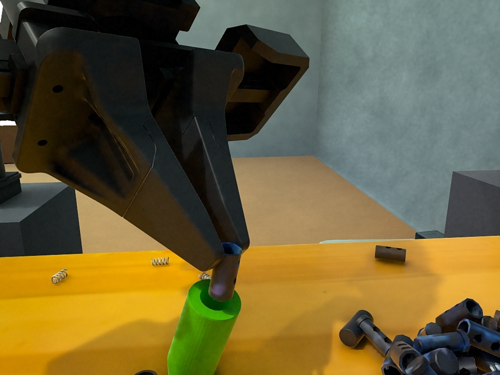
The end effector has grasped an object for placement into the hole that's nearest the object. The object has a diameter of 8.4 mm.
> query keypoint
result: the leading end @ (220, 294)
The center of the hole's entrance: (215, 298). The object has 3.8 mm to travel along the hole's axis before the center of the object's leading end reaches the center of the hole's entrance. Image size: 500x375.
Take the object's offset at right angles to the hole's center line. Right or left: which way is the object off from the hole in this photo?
It's off to the right.
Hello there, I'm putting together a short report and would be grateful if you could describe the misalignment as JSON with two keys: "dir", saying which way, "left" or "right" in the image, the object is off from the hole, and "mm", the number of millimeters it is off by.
{"dir": "right", "mm": 1.2}
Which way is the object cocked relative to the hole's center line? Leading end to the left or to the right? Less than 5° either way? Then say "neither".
Right
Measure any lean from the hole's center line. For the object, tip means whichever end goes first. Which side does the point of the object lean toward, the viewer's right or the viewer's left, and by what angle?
The viewer's right, 8°
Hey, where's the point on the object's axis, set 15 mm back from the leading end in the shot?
(227, 256)
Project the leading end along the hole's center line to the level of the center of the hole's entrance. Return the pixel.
(217, 302)
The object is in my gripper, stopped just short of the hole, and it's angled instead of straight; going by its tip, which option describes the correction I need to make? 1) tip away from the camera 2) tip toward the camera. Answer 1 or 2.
1
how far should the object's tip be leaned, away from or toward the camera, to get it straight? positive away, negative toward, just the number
+5°
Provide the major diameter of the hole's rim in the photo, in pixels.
32 px
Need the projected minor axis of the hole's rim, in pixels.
22 px
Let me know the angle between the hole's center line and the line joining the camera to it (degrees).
47°
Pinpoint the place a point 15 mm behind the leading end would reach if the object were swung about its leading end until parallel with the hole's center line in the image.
(233, 260)
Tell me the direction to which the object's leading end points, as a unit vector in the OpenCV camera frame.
[-0.18, 0.92, 0.36]
